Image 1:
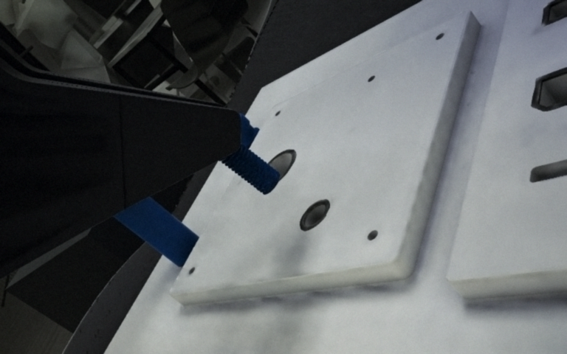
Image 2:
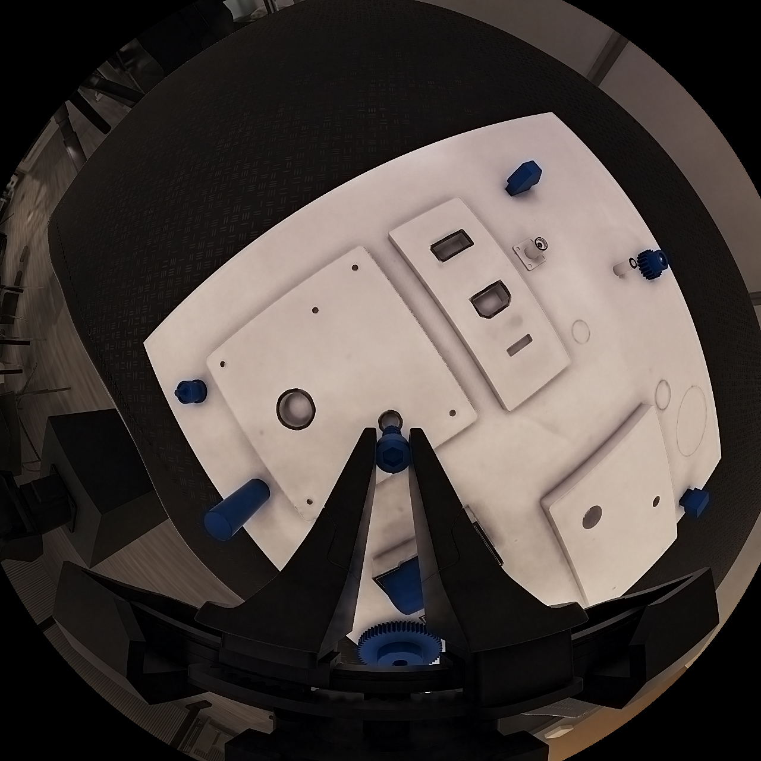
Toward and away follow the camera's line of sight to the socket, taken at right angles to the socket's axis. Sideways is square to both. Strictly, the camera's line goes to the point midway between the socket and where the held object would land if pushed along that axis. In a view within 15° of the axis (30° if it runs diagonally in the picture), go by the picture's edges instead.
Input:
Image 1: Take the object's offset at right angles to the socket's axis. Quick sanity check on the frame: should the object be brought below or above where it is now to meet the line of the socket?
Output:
Above

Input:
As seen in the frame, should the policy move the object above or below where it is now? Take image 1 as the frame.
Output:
Above

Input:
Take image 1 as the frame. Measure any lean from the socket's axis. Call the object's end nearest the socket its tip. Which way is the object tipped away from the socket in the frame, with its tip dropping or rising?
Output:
rising

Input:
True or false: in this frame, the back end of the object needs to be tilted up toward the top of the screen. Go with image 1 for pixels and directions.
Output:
True

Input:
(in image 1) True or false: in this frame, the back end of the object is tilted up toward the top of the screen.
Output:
False
